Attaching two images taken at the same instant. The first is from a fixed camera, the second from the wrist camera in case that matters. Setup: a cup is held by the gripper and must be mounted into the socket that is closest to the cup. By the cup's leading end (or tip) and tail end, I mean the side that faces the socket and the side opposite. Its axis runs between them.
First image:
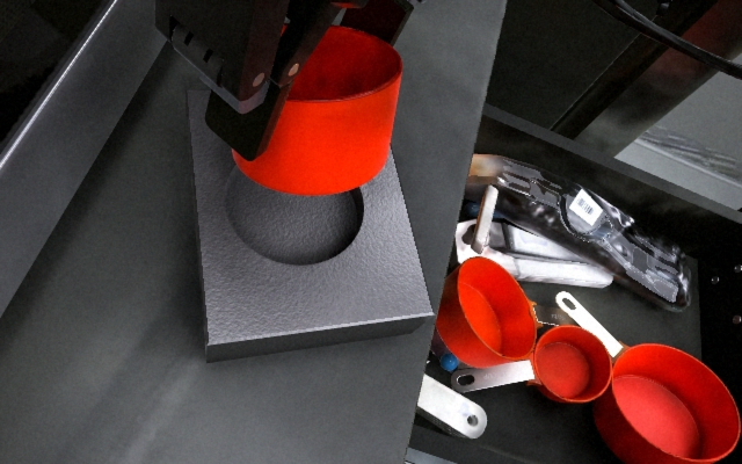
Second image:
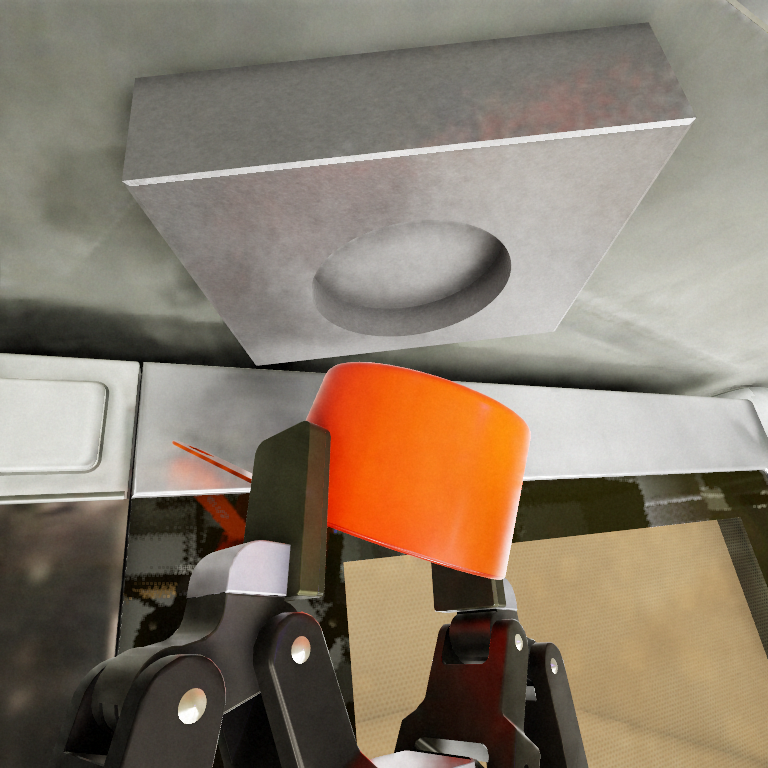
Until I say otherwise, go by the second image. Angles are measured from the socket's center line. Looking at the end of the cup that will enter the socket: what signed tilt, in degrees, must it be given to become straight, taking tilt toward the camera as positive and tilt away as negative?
-3°
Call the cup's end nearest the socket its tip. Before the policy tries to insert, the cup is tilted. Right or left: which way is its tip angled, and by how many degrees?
Right, 25 degrees
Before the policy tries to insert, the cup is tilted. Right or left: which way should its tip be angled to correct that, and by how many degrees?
Left, 25 degrees
